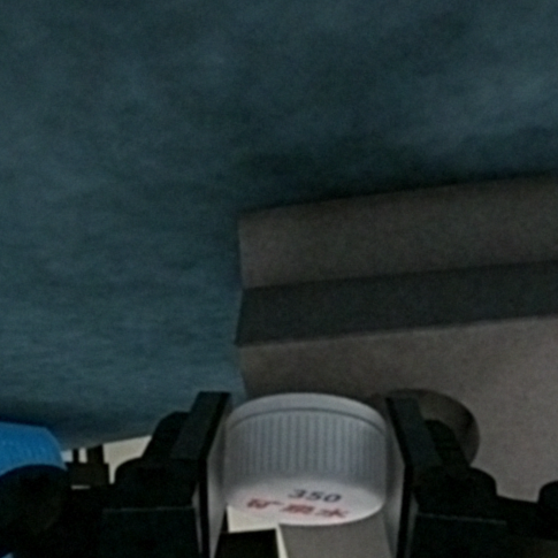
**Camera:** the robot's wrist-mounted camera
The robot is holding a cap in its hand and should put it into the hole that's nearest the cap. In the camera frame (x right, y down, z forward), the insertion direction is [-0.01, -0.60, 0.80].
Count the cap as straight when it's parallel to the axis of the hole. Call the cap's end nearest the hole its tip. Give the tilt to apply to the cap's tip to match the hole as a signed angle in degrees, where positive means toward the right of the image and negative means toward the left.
-3°
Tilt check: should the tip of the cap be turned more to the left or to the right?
left
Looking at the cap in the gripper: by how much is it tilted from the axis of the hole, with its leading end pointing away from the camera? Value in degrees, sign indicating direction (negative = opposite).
-23
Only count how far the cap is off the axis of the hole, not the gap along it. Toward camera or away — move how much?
24.0 mm away from the camera.
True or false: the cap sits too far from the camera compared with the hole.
False
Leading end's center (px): (306, 427)
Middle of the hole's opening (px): (402, 447)
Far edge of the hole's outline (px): (402, 498)
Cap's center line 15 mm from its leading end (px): (304, 495)
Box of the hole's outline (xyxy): [324, 388, 480, 498]
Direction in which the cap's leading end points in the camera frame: [0.01, -0.86, 0.51]
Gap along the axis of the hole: 15.8 mm
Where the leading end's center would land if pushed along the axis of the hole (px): (307, 378)
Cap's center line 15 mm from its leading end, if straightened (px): (305, 480)
